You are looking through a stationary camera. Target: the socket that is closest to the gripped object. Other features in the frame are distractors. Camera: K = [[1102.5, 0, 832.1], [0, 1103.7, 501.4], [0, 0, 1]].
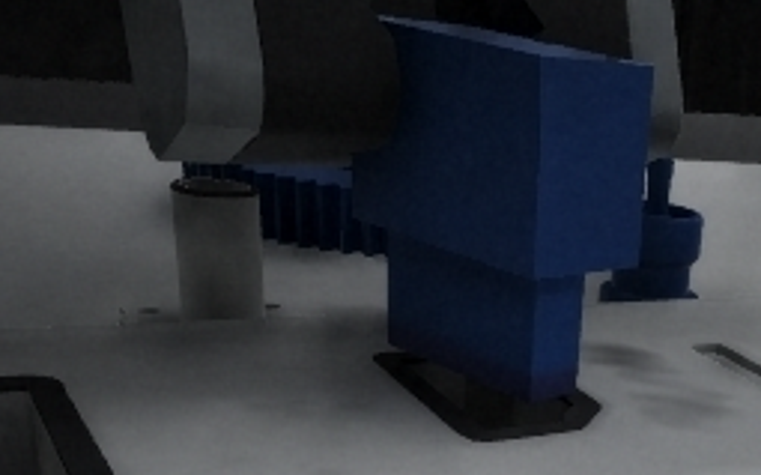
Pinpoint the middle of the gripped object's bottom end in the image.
(491, 365)
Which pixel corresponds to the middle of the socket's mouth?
(492, 387)
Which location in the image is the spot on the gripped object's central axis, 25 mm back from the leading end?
(501, 64)
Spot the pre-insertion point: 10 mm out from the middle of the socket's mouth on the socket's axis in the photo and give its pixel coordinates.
(496, 277)
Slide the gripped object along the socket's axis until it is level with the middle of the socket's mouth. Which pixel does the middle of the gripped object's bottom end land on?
(490, 389)
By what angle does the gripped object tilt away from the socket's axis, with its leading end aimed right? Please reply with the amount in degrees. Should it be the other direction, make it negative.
0
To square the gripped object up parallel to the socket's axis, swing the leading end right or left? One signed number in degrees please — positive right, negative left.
0
